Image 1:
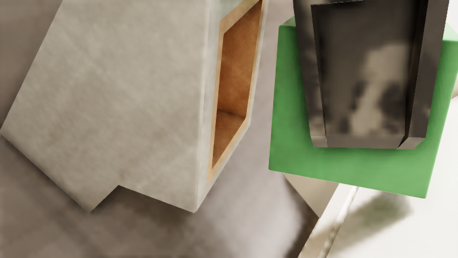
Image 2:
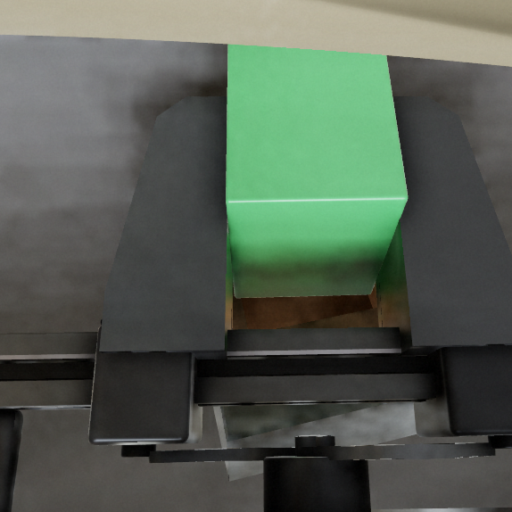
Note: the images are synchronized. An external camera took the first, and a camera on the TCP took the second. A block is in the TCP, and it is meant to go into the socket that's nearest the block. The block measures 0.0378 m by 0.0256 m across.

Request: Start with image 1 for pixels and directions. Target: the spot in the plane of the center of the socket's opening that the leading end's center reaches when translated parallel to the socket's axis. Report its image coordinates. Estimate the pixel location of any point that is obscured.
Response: (238, 76)

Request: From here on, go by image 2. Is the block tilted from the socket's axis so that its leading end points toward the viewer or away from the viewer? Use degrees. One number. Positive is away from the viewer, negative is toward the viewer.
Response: 8

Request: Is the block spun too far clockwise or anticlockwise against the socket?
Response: clockwise

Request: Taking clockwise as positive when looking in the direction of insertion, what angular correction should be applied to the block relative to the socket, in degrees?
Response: -11°

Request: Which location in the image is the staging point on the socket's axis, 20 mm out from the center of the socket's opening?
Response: (301, 175)

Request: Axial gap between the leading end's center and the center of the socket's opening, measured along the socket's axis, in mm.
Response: 13.1 mm

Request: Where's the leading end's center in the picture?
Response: (298, 205)

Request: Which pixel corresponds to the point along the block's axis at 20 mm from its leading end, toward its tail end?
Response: (303, 154)

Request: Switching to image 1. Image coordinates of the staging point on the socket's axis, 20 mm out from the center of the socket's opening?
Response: (305, 103)

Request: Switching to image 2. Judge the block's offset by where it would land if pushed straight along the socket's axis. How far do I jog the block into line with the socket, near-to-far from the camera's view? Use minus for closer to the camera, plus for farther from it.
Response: +2.4 mm

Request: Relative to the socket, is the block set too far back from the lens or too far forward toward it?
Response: Too far forward toward the lens, 2.4 mm.

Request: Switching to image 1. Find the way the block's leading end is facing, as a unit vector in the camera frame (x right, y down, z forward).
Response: [-0.95, -0.15, 0.29]

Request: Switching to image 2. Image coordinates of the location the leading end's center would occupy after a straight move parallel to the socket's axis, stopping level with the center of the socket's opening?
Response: (295, 241)

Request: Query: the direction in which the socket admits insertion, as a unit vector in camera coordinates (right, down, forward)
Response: [-0.05, 0.67, 0.74]

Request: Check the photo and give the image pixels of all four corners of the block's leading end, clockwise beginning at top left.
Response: (235, 128), (353, 126), (371, 295), (234, 299)

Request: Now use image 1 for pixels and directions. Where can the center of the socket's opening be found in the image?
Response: (236, 84)

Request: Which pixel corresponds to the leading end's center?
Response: (283, 88)

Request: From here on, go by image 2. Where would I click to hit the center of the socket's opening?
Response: (296, 231)

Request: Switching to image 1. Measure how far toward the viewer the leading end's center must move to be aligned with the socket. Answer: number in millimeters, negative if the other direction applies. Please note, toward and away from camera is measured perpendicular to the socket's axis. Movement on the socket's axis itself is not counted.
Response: -0.4

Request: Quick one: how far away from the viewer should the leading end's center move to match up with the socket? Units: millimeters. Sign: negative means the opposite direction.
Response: 0.4
